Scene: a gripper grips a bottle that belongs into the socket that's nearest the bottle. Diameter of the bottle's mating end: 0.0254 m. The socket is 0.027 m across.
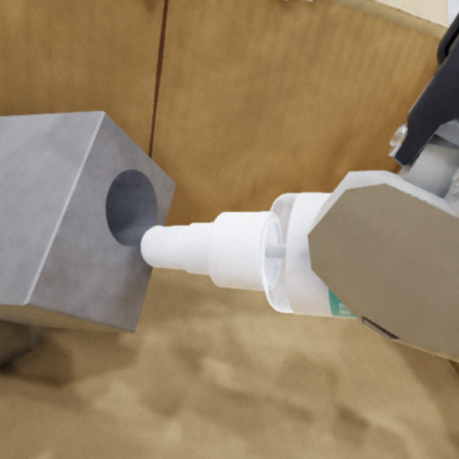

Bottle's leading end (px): (152, 246)
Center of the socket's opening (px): (134, 208)
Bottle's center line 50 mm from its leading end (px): (287, 251)
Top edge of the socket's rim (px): (135, 169)
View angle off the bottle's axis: 56 degrees
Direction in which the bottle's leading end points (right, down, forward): [-0.98, -0.02, 0.20]
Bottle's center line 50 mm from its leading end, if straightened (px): (287, 249)
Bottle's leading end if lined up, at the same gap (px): (141, 208)
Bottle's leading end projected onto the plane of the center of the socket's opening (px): (145, 246)
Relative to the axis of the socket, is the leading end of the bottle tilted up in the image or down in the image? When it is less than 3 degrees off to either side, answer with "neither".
neither
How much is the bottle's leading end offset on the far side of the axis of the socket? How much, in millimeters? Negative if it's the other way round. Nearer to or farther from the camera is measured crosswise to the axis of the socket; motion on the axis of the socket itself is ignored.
6.9
